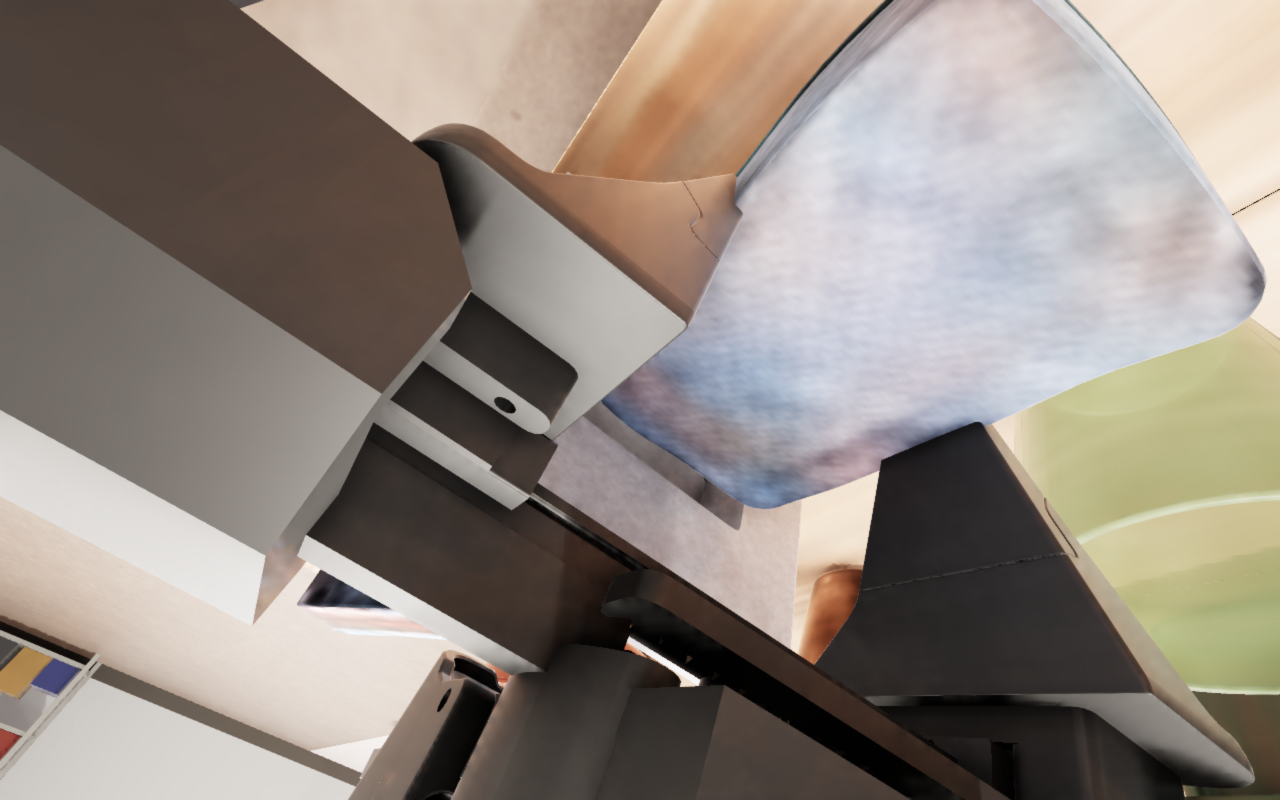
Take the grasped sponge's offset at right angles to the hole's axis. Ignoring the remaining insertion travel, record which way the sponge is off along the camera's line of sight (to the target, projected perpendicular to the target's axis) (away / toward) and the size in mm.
Away, 4.3 mm

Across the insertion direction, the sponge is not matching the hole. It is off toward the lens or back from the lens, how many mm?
Back from the lens, 4.3 mm.

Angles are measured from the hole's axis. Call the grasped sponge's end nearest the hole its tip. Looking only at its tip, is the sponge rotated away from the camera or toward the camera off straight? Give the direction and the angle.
Away from the camera, 6.2°

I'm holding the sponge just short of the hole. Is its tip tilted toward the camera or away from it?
Away from the camera.

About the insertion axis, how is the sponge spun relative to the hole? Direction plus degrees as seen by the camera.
CW 2.0°

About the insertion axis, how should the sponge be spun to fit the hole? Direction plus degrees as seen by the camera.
CCW 2.0°

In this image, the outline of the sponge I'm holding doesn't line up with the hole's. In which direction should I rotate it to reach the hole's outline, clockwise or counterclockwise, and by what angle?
Counterclockwise, 2.0°.
